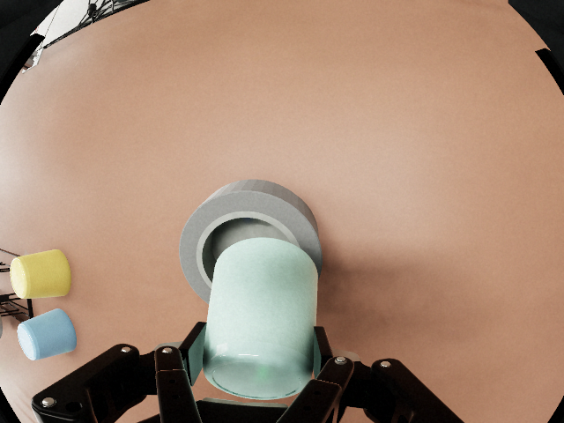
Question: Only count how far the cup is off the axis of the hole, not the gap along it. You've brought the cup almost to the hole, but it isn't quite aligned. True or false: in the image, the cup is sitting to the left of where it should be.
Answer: False
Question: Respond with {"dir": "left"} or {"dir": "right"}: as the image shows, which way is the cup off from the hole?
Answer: {"dir": "right"}
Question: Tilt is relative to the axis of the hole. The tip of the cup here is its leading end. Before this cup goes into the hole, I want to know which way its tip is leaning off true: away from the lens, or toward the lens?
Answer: Toward the lens
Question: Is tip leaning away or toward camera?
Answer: toward
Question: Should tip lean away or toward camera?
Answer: away
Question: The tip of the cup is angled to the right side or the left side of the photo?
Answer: It is angled to the left side.
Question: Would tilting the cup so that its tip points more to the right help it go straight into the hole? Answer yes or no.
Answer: yes
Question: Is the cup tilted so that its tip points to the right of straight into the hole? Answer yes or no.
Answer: no
